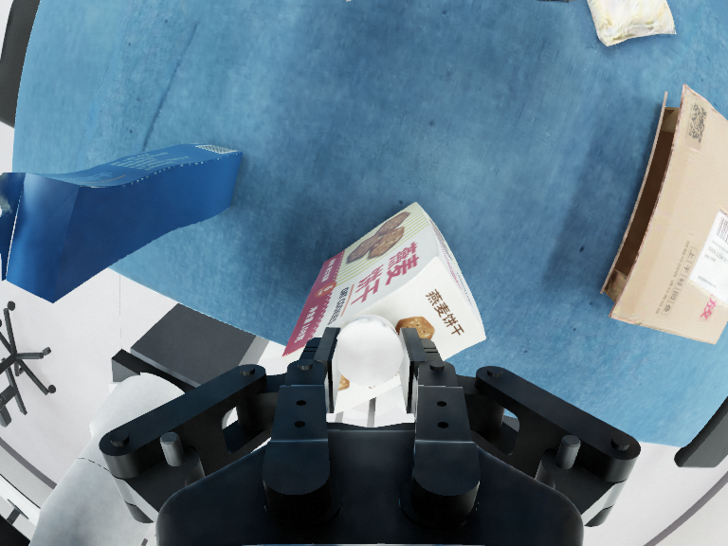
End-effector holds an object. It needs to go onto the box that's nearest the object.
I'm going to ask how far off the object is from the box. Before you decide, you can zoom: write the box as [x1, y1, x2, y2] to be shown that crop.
[270, 220, 500, 450]
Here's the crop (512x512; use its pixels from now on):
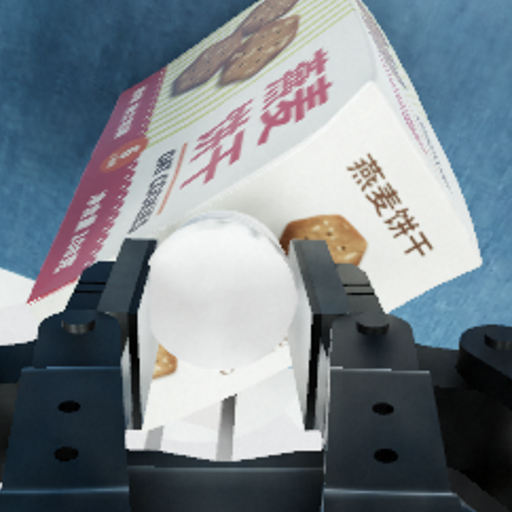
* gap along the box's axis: 8 mm
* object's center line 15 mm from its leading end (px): (220, 290)
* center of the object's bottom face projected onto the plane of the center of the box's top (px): (225, 248)
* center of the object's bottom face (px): (223, 270)
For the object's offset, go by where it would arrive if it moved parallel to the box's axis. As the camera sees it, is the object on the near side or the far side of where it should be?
the near side
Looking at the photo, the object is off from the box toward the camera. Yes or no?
Yes
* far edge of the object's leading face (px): (215, 329)
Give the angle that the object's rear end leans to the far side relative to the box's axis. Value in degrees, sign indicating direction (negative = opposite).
-19
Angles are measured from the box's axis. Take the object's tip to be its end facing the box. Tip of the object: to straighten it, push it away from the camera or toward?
Toward
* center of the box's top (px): (199, 322)
